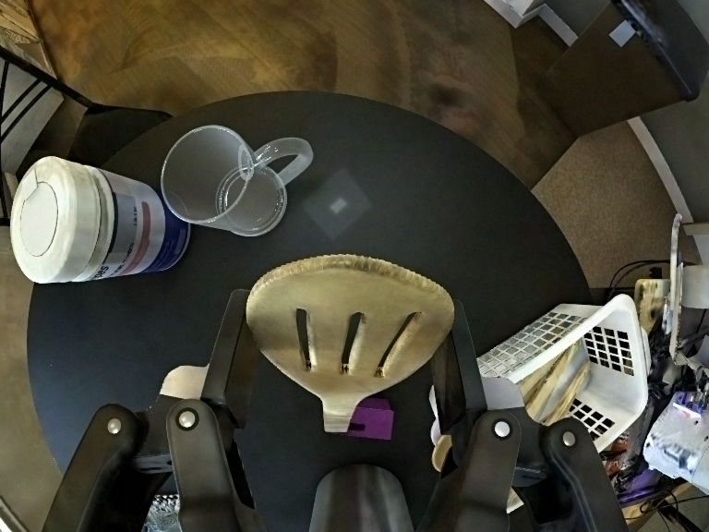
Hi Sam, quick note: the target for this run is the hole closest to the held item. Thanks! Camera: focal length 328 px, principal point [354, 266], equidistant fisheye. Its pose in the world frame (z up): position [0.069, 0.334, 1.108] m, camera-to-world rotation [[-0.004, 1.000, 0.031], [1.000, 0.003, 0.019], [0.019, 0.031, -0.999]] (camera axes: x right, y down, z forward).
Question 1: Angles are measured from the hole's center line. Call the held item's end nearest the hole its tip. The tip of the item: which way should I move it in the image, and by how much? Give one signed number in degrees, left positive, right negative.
-6°
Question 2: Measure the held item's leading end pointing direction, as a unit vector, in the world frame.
[0.59, -0.06, -0.80]
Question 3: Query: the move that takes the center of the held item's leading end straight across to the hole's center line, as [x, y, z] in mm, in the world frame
[-2.6, 18.0, -0.3]
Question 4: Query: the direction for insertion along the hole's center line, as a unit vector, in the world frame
[0.43, 0.05, -0.90]
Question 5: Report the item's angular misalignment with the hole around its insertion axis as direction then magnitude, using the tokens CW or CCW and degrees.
CCW 7
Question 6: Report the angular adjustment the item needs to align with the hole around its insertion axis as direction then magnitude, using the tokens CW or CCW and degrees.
CW 7
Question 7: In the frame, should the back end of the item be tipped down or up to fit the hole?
down
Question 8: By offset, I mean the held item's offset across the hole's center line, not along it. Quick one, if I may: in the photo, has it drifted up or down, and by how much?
Down, 2.5 mm
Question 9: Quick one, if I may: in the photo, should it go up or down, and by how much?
Up, 2.5 mm
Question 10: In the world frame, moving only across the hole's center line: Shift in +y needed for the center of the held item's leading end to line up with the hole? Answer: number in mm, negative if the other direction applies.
+18.0
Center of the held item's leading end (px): [335, 429]
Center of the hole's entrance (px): [353, 426]
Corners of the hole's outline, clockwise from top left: [341, 421], [365, 424], [364, 431], [341, 428]
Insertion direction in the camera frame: [0.03, 0.41, 0.91]
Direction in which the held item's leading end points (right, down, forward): [-0.08, 0.57, 0.82]
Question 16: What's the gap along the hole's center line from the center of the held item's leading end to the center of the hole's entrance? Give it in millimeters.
Unclear when looking along the axis: about 0 to 28 mm. A side view would settle it.
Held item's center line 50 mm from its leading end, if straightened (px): [331, 433]
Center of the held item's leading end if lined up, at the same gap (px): [353, 427]
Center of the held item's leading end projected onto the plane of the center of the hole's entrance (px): [336, 428]
